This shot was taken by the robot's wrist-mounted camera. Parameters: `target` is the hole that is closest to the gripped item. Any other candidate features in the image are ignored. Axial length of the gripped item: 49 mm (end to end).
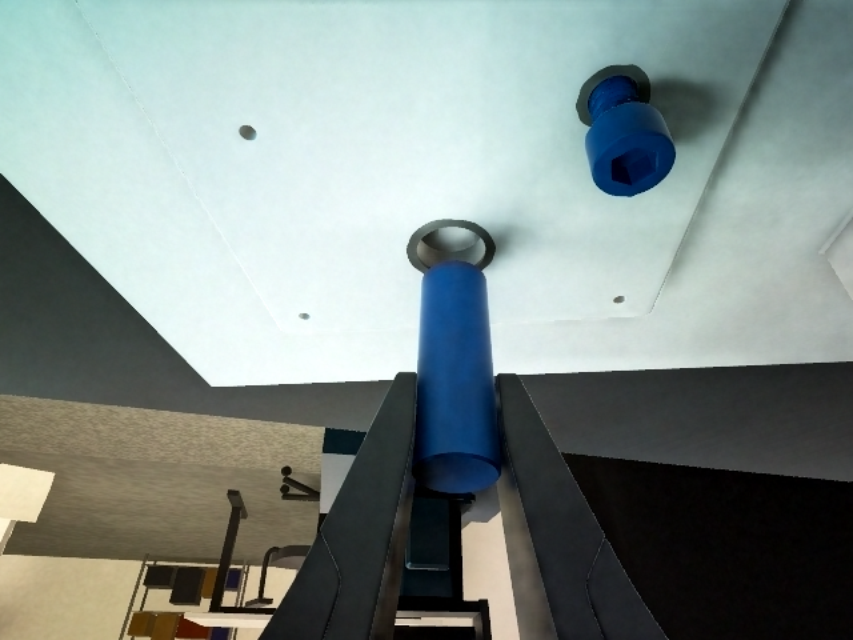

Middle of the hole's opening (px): (450, 251)
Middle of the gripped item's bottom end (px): (453, 283)
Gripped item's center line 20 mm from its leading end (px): (454, 347)
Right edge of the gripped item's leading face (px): (486, 283)
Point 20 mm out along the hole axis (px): (452, 317)
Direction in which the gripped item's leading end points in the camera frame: [0.03, -0.74, 0.67]
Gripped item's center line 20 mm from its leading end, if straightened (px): (455, 353)
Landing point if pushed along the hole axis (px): (453, 261)
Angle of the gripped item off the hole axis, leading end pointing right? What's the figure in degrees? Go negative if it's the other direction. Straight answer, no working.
0
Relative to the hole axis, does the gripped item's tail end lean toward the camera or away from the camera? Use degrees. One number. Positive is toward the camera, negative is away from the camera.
7
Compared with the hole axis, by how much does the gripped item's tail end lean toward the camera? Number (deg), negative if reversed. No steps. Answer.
7
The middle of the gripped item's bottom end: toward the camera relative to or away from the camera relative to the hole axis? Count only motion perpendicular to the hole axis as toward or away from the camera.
Away
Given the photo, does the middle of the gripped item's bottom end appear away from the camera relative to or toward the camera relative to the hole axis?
Away
